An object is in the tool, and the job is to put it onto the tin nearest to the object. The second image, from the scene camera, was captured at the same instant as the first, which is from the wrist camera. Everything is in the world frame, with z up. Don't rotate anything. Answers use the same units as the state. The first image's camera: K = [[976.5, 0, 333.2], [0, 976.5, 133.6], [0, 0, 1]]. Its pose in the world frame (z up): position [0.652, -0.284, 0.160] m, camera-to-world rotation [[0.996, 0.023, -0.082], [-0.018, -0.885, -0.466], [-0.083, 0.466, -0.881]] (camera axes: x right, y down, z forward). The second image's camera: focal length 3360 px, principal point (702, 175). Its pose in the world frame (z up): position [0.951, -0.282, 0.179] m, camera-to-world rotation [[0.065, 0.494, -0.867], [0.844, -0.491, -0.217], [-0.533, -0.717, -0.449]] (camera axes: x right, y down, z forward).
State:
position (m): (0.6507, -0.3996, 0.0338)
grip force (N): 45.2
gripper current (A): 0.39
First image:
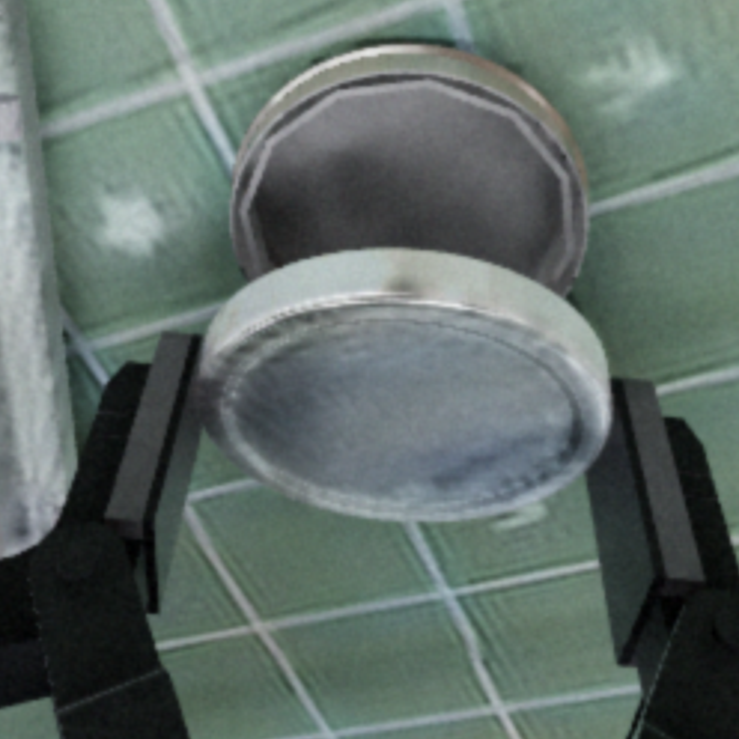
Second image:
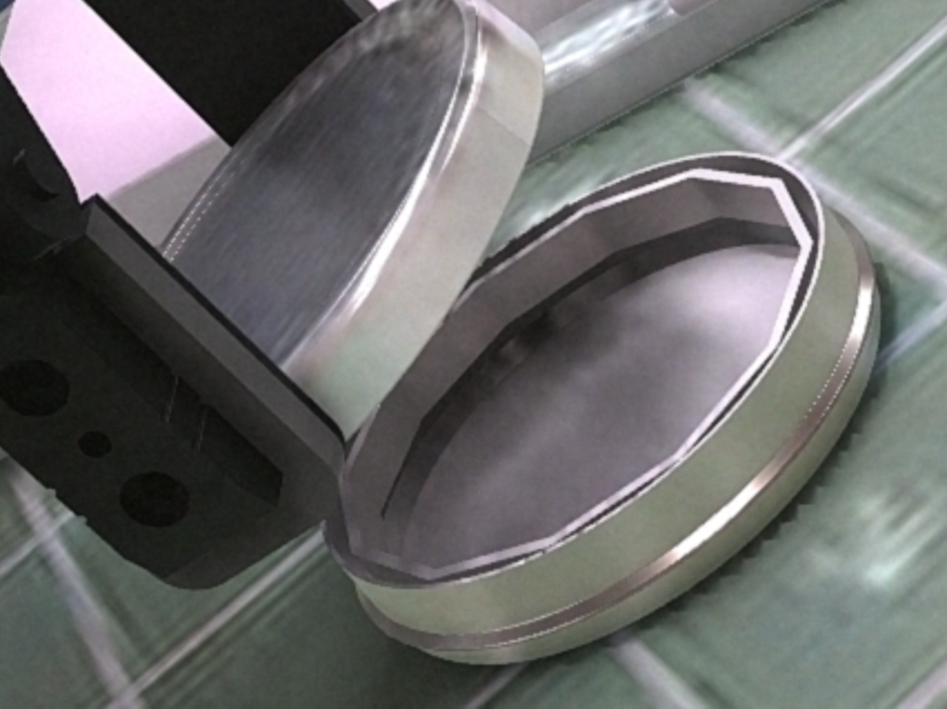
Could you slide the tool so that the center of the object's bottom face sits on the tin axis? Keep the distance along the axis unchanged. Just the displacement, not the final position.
(0.0002, 0.0151, 0.0000)
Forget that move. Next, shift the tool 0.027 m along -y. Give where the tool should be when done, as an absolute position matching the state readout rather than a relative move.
(0.6507, -0.4266, 0.0338)
